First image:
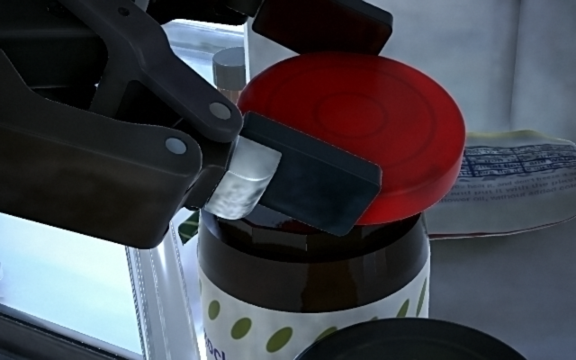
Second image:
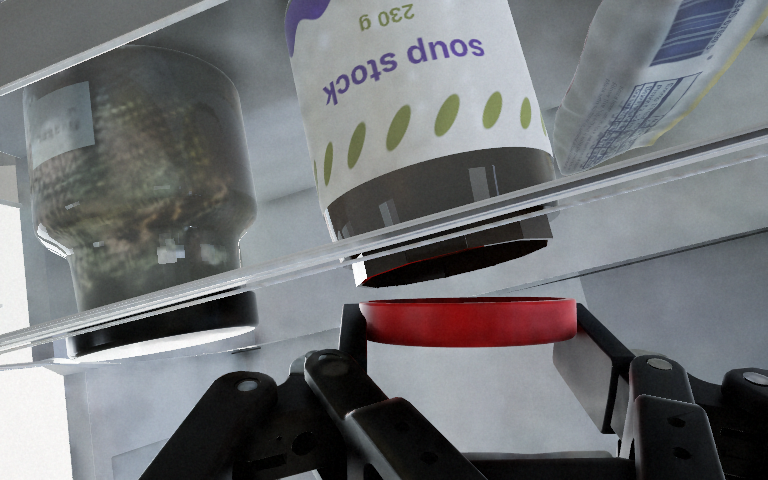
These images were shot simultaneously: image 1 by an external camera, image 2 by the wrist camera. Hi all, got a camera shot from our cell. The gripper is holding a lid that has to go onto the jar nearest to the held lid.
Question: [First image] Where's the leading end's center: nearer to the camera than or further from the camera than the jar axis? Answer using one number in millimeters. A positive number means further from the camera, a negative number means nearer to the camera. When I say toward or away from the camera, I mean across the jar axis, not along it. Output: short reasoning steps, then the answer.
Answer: The first image: leading end at [346, 145], jar at [310, 178]
The second image: leading end at [464, 299], jar at [454, 266]
Let g be the gap along the axis, d the offset away from the first image's camera, and s the offset to the right in the first image
s ≈ 10.3 mm
In the first image it looks 8.8 mm out along the axis: 0.86 g + 0.52 d - 0.01 s = 8.8
In the second image it looks 0.7 mm across the axis (right is positive): 0.99 d - 0.1 s = 0.7
Solving: g = 9.3 mm, d = 1.7 mm
Answer: 1.7

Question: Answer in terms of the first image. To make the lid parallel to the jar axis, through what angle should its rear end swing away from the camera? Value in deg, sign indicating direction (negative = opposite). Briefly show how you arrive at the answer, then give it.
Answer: If it were straight, the lid would be seen about 61° from end-on
It's seen about 50° from end-on
Its rear end leans 61 - 50 = 11° nearer to the camera, so its leading end points further from the camera
Answer: 11

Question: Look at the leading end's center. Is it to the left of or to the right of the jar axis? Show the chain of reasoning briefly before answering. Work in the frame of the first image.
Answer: Leading end at [346, 145], jar at [310, 178]
Gap along the axis ≈ 9.3 mm
Pushed straight on, it lands at [347, 174]
Its miss has a component of 36.4 px to the right
Scale that way ≈ 3.52 px/mm
Offset = 36.4 / 3.52 = 10.3 mm
Answer: Right

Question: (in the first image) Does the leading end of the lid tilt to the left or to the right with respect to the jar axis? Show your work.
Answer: Leading end at [346, 145]
10 mm back along its center line: [350, 117]
If it were straight, that would be at [346, 114]
The difference has a component of 3.5 px to the right
At about 3.65 px/mm, that's 3.5 / 3.65 = 1.0 mm
Its rear end leans asin(1.0 / 10) = 6° that way, so its leading end points to the left
Answer: Left
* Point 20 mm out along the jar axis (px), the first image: [308, 115]
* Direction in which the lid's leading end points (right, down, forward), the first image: [-0.06, 0.74, 0.67]
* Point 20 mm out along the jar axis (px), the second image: [470, 335]
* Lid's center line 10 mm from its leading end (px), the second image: [465, 332]
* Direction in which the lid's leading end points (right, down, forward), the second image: [-0.02, -1.00, 0.09]
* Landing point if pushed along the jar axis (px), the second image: [457, 269]

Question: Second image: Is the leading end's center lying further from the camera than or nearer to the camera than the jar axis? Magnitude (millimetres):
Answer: Further, 10.5 mm

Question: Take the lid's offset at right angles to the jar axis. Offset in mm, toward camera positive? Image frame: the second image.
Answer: -10.5 mm
